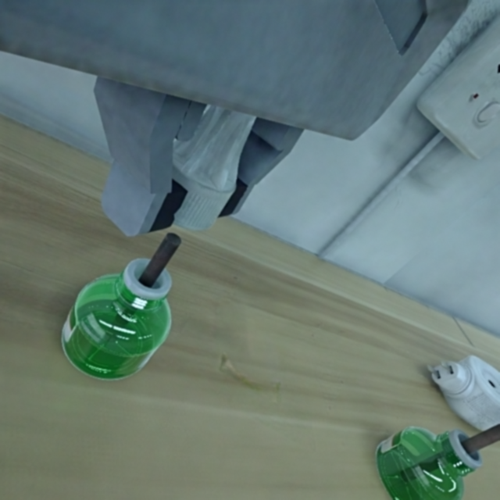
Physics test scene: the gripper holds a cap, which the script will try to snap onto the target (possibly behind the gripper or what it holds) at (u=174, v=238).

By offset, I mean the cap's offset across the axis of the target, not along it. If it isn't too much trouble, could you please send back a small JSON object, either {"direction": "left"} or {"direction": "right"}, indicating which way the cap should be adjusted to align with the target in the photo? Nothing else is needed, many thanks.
{"direction": "right"}
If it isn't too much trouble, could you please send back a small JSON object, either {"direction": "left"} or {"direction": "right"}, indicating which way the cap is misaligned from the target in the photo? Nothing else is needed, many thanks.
{"direction": "left"}
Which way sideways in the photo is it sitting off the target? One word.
left
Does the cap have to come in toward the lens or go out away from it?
out
